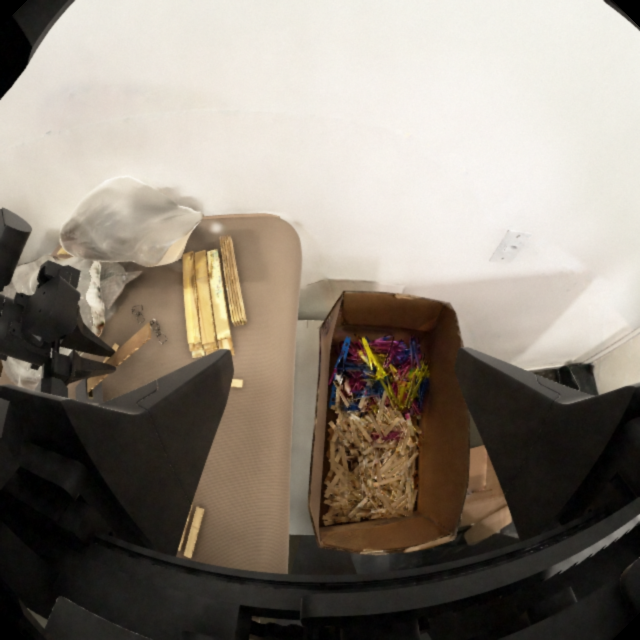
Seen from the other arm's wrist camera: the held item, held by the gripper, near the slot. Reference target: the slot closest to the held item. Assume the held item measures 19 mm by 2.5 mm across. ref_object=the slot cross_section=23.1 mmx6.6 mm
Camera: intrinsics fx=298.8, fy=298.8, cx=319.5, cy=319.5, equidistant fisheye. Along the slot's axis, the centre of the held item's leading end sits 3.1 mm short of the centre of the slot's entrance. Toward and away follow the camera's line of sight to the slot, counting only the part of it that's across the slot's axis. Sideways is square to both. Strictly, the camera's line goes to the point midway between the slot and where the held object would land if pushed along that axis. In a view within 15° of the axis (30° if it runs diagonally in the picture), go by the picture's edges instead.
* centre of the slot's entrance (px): [90, 389]
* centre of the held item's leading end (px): [87, 386]
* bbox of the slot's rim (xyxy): [88, 381, 92, 397]
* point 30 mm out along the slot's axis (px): [98, 381]
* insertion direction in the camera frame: [-0.84, 0.48, 0.26]
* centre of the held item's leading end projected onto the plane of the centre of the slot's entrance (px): [87, 386]
